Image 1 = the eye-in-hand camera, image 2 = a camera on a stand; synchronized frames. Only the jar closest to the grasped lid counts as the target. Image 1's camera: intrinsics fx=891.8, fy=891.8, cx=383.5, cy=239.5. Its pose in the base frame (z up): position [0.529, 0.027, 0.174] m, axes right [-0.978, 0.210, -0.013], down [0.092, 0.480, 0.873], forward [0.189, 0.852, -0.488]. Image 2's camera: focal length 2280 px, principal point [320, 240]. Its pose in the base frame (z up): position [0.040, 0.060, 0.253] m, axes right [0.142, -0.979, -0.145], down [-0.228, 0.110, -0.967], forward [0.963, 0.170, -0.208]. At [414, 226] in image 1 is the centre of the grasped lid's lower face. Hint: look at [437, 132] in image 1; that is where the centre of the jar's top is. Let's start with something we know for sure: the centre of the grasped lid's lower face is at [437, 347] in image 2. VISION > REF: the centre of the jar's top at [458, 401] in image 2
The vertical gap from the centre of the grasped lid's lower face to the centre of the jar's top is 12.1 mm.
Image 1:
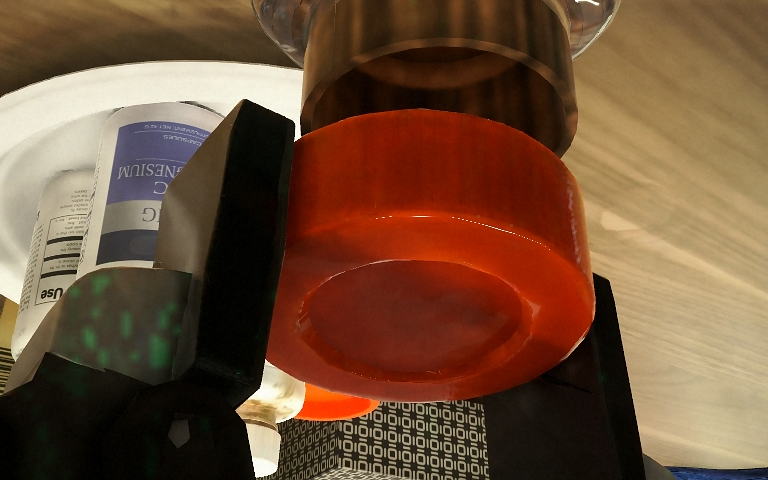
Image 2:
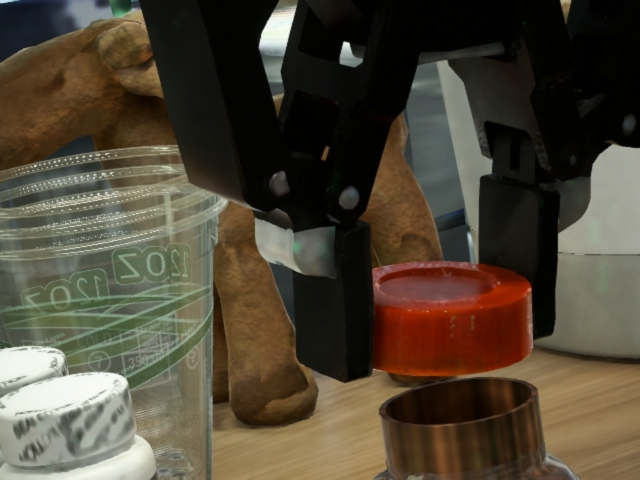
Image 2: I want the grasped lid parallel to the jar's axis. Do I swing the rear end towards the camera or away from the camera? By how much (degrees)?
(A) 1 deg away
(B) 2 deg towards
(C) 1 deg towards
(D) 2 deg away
D
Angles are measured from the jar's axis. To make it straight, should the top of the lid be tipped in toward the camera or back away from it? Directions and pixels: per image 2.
It should be tipped 2 degrees back away from the camera.
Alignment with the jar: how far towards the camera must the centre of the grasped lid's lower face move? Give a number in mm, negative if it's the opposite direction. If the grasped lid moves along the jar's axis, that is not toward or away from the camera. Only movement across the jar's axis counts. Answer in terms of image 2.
4
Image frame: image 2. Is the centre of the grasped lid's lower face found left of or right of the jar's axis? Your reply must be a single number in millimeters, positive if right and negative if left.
-3
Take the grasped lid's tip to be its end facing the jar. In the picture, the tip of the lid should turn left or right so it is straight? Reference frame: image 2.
right
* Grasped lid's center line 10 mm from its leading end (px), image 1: [414, 290]
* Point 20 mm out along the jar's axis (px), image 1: [440, 264]
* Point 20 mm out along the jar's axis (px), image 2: [446, 317]
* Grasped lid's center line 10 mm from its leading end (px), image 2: [436, 306]
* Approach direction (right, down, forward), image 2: [0.14, 0.97, 0.21]
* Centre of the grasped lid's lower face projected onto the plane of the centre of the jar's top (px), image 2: [444, 397]
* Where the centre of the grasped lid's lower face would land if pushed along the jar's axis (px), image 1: [413, 150]
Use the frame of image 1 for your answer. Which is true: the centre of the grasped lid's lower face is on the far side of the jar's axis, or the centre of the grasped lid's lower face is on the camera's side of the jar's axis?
Far side
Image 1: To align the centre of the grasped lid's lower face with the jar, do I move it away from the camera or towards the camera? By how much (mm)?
4 mm towards
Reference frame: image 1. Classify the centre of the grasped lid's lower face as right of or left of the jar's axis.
Left
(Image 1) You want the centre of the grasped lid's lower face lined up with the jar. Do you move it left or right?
Right
